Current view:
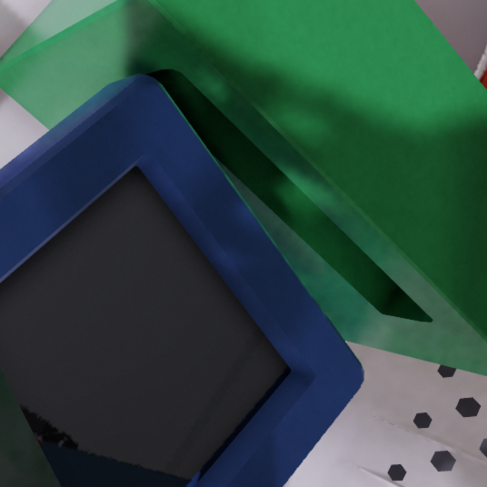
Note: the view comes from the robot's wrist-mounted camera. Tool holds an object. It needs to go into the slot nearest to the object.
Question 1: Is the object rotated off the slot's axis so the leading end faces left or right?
Right

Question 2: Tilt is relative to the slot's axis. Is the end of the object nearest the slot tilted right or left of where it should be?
right

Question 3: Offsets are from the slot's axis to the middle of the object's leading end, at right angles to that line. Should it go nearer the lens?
Yes

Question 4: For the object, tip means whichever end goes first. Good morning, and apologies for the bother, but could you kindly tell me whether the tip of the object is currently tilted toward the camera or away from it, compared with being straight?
Away

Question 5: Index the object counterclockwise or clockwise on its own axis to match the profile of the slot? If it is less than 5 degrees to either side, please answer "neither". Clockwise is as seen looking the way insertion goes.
neither

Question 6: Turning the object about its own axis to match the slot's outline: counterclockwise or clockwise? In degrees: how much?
1 degree clockwise

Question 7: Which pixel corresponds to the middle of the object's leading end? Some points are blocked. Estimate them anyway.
[252, 229]

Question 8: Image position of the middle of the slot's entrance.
[293, 208]

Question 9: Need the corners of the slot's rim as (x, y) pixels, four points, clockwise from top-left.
[132, 78], [173, 65], [438, 324], [381, 314]

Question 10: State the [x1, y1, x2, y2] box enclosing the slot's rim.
[132, 65, 438, 324]

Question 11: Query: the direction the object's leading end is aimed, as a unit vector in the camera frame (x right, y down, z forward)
[0.66, -0.61, 0.43]

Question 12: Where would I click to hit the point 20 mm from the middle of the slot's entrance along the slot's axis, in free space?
[235, 301]

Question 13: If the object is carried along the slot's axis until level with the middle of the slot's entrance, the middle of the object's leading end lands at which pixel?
[272, 197]
